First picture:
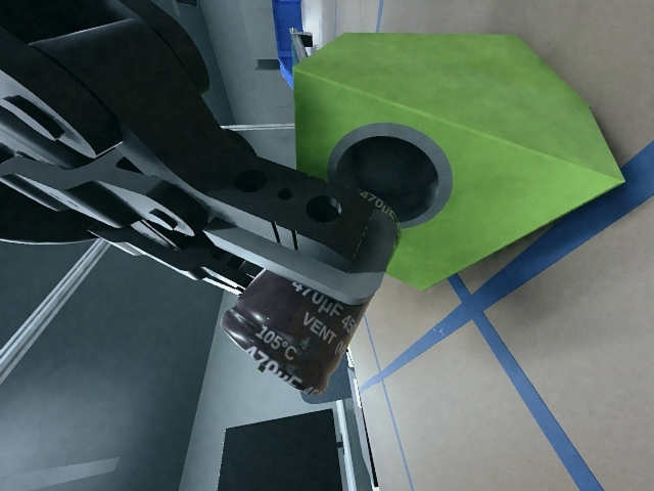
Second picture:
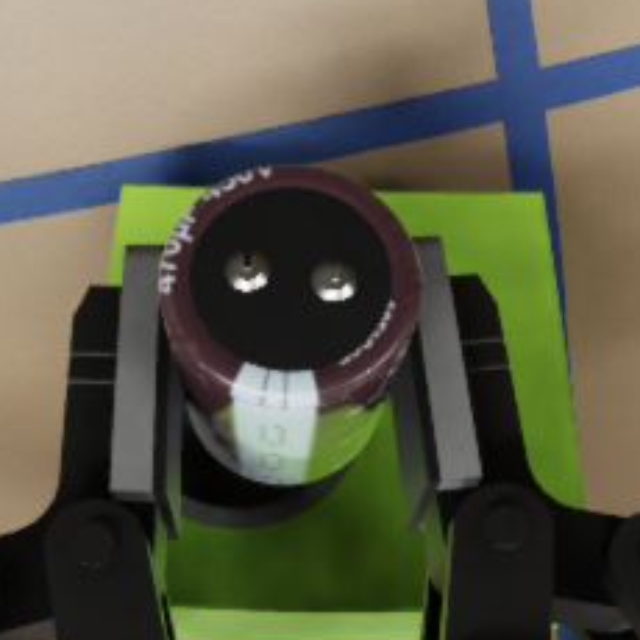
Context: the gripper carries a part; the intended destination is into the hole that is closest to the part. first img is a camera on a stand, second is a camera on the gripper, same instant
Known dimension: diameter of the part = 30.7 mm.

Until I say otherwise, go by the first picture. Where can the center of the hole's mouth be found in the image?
(381, 187)

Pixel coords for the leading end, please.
(360, 222)

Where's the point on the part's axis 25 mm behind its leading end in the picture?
(323, 276)

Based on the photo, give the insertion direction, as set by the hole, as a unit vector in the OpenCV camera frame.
[0.42, -0.77, 0.48]

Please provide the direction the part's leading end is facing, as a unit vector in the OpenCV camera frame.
[0.53, -0.72, 0.45]

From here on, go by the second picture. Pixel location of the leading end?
(283, 394)

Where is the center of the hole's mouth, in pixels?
(238, 410)

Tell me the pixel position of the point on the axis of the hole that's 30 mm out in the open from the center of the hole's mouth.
(231, 334)

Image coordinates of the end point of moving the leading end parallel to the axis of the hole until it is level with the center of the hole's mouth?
(283, 420)

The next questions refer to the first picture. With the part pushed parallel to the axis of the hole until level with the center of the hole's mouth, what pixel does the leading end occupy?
(370, 200)

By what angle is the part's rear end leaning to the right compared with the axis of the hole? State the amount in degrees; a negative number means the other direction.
-7

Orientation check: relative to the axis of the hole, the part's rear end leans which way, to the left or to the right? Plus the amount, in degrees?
7 degrees left

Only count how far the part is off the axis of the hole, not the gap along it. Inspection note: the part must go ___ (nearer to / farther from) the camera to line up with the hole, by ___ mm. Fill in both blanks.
Nearer to, 7.8 mm

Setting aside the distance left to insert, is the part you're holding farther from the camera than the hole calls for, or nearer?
Farther
